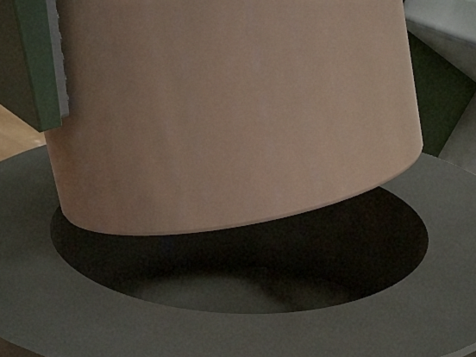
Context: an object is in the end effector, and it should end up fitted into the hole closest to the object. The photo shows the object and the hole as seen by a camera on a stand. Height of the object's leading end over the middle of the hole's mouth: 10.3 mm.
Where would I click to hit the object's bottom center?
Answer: (241, 174)
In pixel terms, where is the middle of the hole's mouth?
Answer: (239, 224)
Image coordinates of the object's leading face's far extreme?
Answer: (247, 133)
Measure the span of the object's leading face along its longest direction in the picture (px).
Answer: 367
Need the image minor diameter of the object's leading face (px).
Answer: 90
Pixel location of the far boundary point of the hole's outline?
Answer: (242, 156)
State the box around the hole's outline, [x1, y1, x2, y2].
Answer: [50, 156, 427, 313]
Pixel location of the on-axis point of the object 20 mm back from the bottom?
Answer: (225, 84)
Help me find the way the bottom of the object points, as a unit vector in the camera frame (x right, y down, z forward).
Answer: [0.18, 0.94, 0.30]
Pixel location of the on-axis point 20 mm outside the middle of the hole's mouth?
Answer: (242, 138)
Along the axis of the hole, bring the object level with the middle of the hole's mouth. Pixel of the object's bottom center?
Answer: (240, 217)
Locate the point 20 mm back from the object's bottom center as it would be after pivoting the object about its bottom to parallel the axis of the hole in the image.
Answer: (244, 86)
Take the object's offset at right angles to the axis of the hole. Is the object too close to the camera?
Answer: No.
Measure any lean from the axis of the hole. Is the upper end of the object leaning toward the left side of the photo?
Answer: Yes
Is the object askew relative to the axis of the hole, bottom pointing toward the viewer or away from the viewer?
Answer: toward
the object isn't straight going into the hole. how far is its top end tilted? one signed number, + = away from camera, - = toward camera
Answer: +8°
